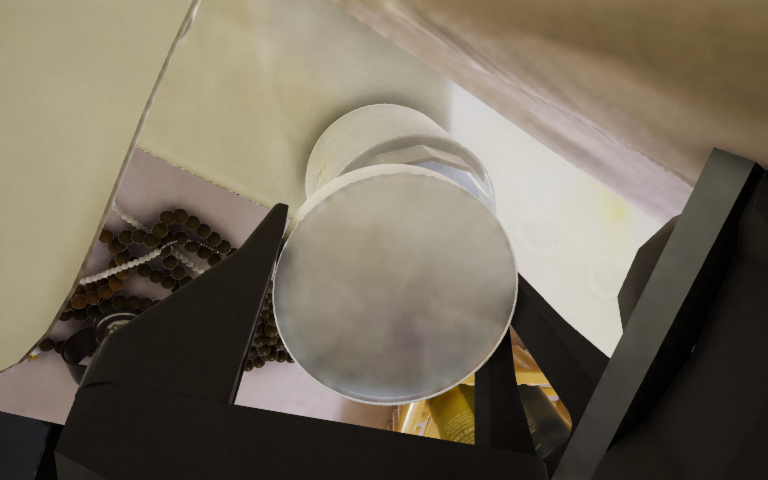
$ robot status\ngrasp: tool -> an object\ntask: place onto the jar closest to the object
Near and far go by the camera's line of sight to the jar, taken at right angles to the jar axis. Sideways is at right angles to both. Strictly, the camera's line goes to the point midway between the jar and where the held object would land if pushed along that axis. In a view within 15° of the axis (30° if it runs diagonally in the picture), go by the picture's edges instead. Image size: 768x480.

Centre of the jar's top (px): (419, 238)
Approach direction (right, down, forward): [-0.26, -0.47, 0.85]
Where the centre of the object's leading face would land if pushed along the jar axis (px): (368, 234)
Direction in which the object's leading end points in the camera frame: [-0.15, -0.26, 0.95]
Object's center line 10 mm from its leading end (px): (395, 288)
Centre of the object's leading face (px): (389, 275)

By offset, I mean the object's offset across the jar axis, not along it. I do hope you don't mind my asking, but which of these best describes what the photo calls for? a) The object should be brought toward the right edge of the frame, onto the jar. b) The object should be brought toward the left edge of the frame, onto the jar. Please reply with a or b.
a

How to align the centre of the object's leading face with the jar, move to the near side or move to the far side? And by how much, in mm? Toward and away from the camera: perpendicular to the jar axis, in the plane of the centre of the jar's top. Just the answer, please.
11.0 mm to the far side

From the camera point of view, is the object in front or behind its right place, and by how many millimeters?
In front, 11.0 mm

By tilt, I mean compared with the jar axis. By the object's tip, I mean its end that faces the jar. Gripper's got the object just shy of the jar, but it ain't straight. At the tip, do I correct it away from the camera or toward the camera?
Toward

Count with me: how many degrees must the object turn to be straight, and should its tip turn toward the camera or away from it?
15 degrees, toward the camera.
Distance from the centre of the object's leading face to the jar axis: 17.2 mm
